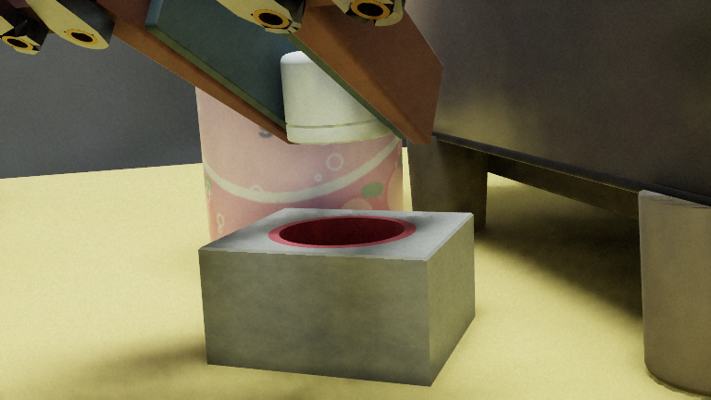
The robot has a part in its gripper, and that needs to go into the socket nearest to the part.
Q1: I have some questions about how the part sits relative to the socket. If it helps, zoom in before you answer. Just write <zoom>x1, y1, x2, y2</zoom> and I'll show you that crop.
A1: <zoom>200, 40, 450, 290</zoom>
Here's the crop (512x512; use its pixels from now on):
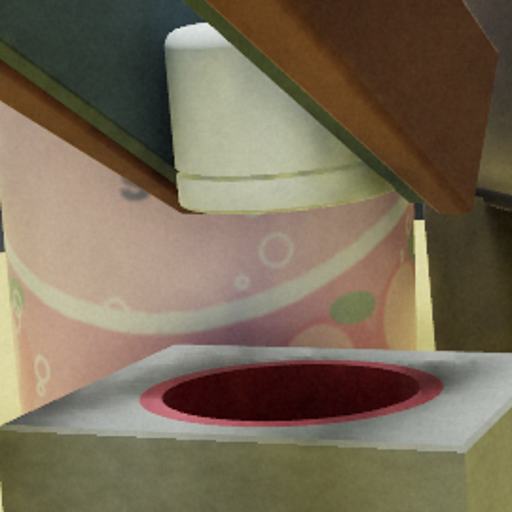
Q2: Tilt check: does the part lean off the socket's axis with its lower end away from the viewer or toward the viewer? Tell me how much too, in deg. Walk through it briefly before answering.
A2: If it were straight, the part would be seen about 84° from end-on
It's seen about 81° from end-on
Its upper end leans 84 - 81 = 3° toward the viewer, so its lower end points away from the viewer
=> Away, 3°
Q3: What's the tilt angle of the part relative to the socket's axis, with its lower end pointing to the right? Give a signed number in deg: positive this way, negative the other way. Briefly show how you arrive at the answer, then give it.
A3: Lower end at [292, 193]
10 mm back along its center line: [283, 107]
If it were straight, that would be at [288, 107]
The difference has a component of 4.8 px to the left
At about 8.65 px/mm, that's 4.8 / 8.65 = 0.6 mm
Its upper end leans asin(0.6 / 10) = 3° that way, so its lower end points to the right
=> +3
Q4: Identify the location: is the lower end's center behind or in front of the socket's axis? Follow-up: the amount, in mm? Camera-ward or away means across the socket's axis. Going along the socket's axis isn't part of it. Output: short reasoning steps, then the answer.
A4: Lower end at [292, 193], socket at [291, 390]
Gap along the axis ≈ 23.3 mm
Pushed straight in, it lands at [301, 387]
Its miss has a component of 2.3 px away from the viewer
Scale that way ≈ 1.8 px/mm
Offset = 2.3 / 1.8 = 1.3 mm
=> Behind, 1.3 mm
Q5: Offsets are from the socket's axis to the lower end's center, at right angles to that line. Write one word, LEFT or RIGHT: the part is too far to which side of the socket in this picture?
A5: RIGHT
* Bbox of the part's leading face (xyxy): [179, 173, 404, 214]
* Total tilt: 4°
